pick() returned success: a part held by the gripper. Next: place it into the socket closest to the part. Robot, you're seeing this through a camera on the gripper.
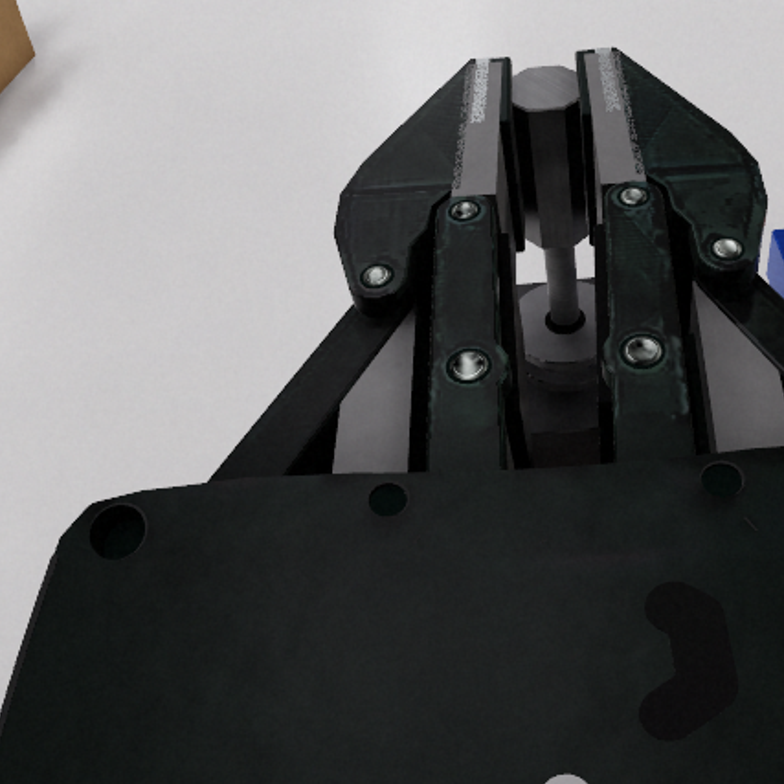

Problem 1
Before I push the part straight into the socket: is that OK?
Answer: Yes. It's lined up and straight, so slide it straight in.
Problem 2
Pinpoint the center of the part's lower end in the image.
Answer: (565, 317)
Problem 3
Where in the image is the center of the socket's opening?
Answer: (565, 319)
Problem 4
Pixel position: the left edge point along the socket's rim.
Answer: (547, 321)
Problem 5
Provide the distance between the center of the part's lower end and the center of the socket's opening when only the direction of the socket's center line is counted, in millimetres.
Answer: 1.0
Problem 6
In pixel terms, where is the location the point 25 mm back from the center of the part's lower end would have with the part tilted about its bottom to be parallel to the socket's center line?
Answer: (556, 227)
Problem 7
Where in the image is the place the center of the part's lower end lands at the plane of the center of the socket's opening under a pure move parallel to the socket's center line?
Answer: (565, 321)
